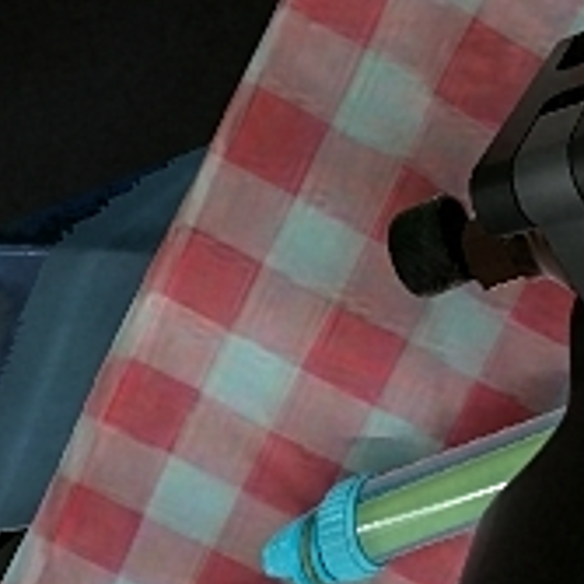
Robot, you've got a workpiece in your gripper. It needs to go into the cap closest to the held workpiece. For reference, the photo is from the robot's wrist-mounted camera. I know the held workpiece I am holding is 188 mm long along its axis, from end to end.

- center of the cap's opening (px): (459, 235)
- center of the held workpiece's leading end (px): (481, 254)
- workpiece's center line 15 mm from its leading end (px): (523, 238)
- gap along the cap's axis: 3.2 mm
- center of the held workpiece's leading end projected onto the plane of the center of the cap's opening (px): (471, 258)

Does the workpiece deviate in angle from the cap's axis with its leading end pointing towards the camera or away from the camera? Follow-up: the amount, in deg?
away, 4 deg

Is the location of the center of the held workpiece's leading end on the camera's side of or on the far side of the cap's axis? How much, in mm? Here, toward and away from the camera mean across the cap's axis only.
Can't tell exactly from this view: probably between 4.0 mm to the camera's side and 7.0 mm to the far side. I'd look again from closer, or from another side.
